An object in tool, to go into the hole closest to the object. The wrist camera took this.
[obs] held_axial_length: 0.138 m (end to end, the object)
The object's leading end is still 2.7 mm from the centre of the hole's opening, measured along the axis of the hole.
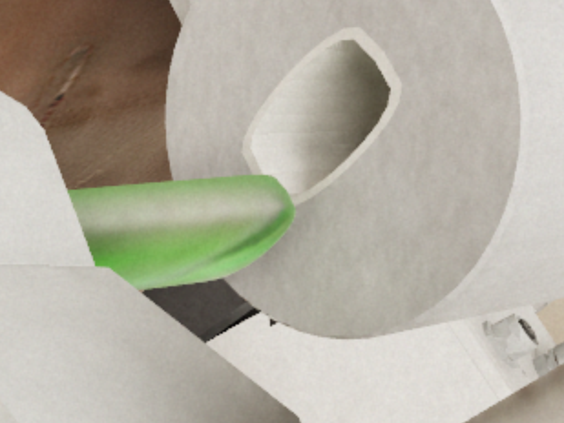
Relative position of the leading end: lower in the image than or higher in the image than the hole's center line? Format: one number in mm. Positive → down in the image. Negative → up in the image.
12
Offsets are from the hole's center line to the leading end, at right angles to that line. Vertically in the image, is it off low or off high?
Low
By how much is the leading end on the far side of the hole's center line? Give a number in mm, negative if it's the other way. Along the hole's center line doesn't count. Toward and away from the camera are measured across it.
6
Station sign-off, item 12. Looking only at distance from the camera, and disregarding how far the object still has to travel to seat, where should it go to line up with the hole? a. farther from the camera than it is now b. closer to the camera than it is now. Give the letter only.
b
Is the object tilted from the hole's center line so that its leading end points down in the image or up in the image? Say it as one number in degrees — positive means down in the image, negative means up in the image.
0
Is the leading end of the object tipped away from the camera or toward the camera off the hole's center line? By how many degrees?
0°
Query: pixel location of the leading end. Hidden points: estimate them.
(271, 224)
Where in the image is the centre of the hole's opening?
(316, 120)
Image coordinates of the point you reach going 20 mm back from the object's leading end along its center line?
(147, 236)
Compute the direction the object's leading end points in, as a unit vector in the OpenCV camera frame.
[0.81, -0.02, 0.59]
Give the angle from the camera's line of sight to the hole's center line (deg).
39°
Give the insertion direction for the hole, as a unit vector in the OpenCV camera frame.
[0.81, -0.03, 0.59]
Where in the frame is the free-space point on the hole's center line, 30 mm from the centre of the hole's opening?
(123, 126)
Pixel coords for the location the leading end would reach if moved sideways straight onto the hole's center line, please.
(301, 121)
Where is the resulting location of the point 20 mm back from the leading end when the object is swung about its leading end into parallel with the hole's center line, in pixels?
(146, 237)
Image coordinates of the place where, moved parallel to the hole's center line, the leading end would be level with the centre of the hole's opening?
(286, 222)
